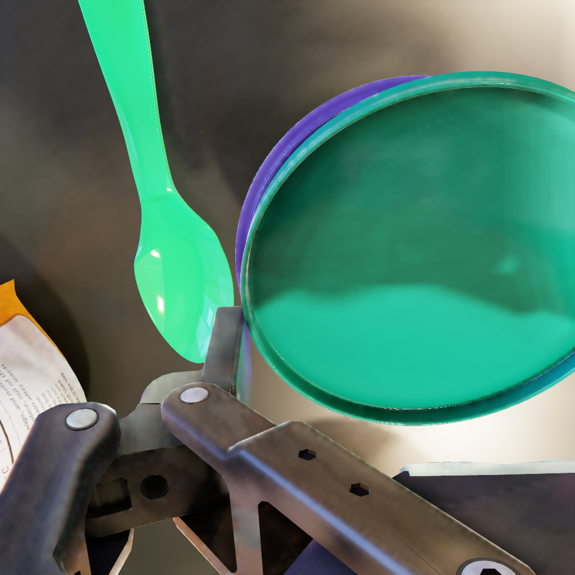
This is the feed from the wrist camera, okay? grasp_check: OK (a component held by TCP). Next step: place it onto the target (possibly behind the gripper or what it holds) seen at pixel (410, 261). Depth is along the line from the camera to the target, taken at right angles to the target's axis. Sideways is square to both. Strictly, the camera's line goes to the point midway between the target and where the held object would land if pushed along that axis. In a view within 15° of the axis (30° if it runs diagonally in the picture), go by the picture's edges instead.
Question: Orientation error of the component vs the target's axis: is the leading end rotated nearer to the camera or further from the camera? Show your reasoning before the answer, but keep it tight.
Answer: If it were straight, the component would be seen about 19° from end-on
It's seen about 36° from end-on
Its back end leans 36 - 19 = 17° further from the camera, so its leading end points nearer to the camera
Final answer: nearer
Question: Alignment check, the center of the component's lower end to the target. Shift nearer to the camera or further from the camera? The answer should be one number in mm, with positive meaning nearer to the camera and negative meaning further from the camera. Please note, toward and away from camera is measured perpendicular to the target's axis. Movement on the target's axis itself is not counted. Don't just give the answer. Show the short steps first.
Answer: Leading end at (440, 265), target at (410, 261)
Gap along the axis ≈ 17.0 mm
Pushed straight on, it lands at (427, 247)
Its miss has a component of 4.0 px nearer to the camera
Scale that way ≈ 3.82 px/mm
Offset = 4.0 / 3.82 = 1.0 mm
Final answer: -1.0
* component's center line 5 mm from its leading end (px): (444, 278)
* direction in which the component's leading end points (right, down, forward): [-0.01, -0.58, 0.81]
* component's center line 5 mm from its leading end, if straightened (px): (444, 272)
